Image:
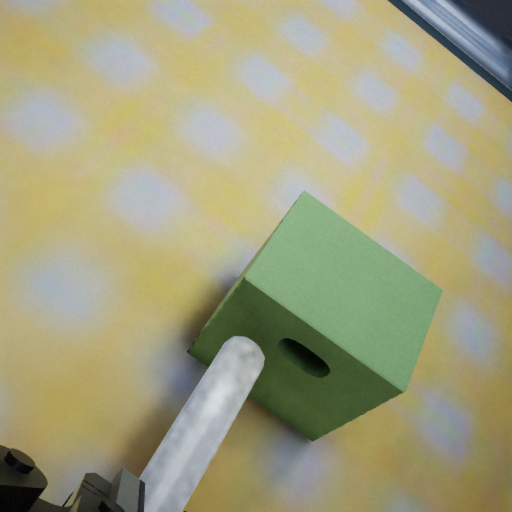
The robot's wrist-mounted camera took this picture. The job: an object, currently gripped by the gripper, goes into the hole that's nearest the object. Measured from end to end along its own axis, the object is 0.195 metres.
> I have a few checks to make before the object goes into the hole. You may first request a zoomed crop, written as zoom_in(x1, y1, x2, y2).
zoom_in(150, 212, 450, 512)
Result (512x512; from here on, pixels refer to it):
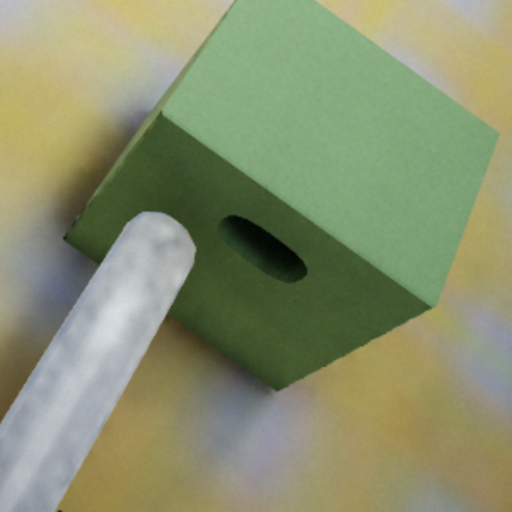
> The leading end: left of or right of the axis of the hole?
left
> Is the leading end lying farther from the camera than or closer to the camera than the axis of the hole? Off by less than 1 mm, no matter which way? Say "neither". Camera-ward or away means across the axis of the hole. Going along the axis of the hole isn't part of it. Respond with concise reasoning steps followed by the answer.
Leading end at [174, 221], hole at [261, 249]
Gap along the axis ≈ 7.7 mm
Pushed straight in, it lands at [192, 191]
Its miss has a component of 15.3 px closer to the camera
Scale that way ≈ 2.85 px/mm
Offset = 15.3 / 2.85 = 5.4 mm
So: closer
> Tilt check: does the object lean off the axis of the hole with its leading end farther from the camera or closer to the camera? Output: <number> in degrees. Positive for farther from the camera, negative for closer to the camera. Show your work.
If it were straight, the object would be seen about 59° from end-on
It's seen about 60° from end-on
Its rear end leans 60 - 59 = 1° farther from the camera, so its leading end points closer to the camera
So: -1
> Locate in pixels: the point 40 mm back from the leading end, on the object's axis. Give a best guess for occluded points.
[57, 405]
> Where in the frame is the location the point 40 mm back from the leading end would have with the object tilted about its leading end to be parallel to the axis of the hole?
[61, 406]
